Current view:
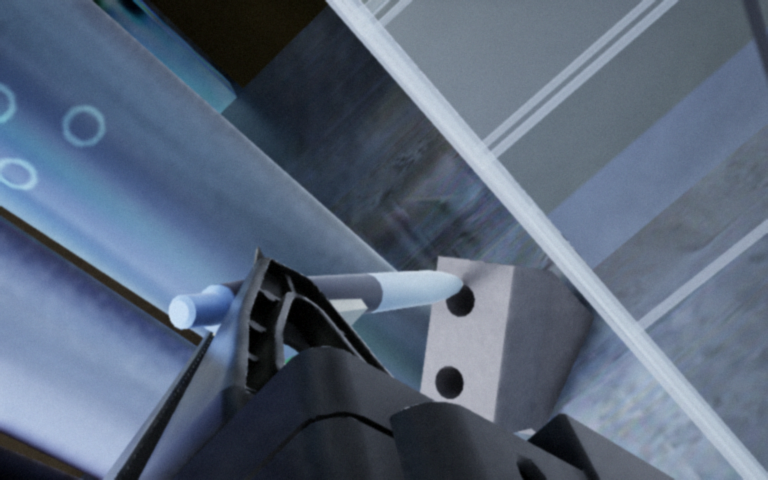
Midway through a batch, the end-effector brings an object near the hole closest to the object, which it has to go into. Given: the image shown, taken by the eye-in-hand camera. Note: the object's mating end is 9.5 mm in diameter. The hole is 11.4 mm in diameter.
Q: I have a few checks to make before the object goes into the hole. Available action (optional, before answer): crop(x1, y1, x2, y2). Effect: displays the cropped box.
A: crop(380, 230, 500, 350)
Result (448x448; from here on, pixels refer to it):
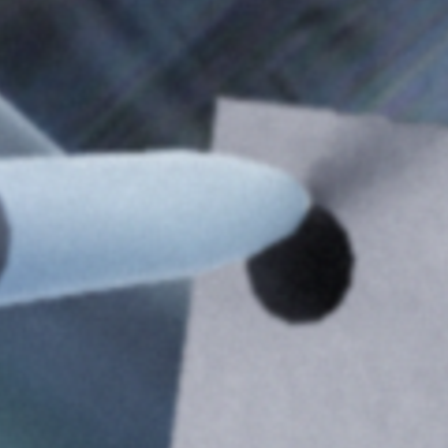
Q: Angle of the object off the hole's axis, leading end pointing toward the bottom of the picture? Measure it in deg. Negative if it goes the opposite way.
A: -3.7
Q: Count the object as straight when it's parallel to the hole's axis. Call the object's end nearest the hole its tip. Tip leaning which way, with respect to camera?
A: Away from the camera.
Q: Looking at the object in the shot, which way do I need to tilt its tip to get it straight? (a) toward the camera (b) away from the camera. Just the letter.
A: a
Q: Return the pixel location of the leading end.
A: (297, 201)
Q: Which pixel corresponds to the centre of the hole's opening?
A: (299, 263)
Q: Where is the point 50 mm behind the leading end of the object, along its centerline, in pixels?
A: (75, 222)
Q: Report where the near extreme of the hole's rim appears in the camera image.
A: (354, 267)
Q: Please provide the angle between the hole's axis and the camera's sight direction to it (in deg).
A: 29.6°
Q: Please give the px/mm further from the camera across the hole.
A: 9.5
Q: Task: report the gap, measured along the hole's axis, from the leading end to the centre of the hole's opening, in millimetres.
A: 1.0 mm
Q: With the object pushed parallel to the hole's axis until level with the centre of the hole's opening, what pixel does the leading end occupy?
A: (302, 202)
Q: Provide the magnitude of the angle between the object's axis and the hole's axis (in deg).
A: 10.7°
